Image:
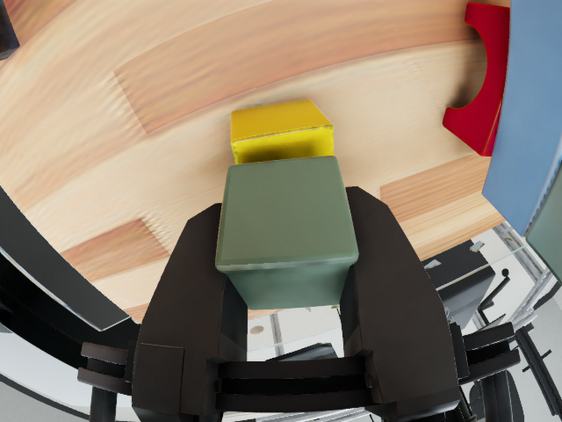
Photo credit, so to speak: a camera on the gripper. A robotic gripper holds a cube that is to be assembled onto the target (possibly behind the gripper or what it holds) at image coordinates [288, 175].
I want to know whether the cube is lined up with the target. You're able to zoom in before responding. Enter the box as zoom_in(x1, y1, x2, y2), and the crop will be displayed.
zoom_in(110, 110, 380, 380)
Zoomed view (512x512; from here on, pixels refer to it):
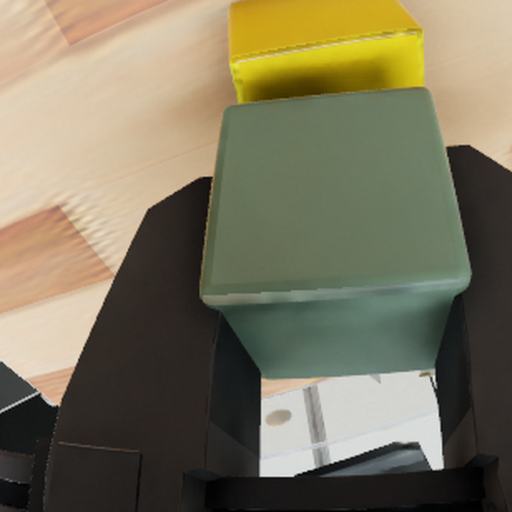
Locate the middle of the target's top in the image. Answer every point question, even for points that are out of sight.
(338, 123)
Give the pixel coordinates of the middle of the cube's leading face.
(336, 161)
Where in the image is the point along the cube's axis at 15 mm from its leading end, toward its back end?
(339, 245)
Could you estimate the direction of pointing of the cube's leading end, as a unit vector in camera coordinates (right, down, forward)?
[-0.02, -0.80, 0.60]
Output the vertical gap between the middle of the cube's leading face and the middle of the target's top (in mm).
6
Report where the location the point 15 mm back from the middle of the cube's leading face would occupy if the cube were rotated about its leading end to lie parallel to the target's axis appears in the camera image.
(355, 227)
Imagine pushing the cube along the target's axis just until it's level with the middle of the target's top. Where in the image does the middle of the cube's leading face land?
(329, 138)
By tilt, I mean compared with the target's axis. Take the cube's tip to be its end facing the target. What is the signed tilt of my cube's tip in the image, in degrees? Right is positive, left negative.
11°
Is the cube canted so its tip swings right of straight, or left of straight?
Right
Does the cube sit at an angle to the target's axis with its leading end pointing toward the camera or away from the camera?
Toward
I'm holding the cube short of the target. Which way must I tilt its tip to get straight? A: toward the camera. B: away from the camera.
B
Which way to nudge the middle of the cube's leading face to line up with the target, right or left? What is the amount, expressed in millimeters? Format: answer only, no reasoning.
2 mm right
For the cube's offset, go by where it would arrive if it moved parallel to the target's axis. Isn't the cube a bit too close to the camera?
No
